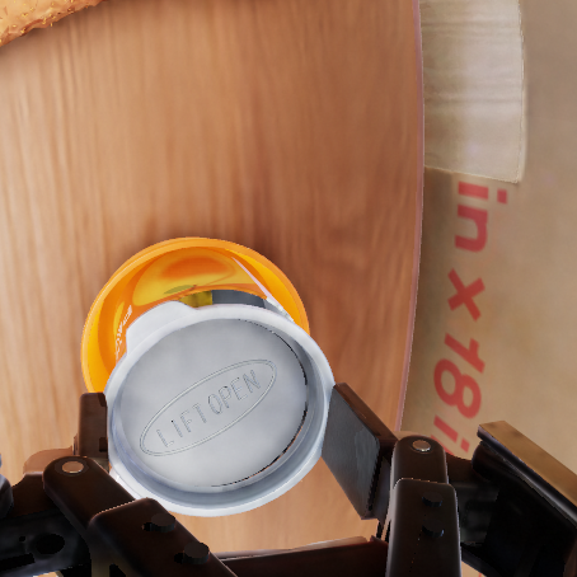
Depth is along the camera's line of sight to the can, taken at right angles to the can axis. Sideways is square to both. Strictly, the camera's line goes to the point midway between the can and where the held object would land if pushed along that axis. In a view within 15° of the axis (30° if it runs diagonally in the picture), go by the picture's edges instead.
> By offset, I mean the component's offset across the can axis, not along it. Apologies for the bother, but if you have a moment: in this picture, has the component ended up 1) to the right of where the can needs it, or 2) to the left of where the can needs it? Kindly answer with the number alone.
2
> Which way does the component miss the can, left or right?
left
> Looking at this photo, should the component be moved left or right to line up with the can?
It should be moved right.
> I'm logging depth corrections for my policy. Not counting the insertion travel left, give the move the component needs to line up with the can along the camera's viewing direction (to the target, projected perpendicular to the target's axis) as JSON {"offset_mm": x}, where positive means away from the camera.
{"offset_mm": 6}
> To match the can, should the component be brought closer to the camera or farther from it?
Farther
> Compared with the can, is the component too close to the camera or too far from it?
Too close
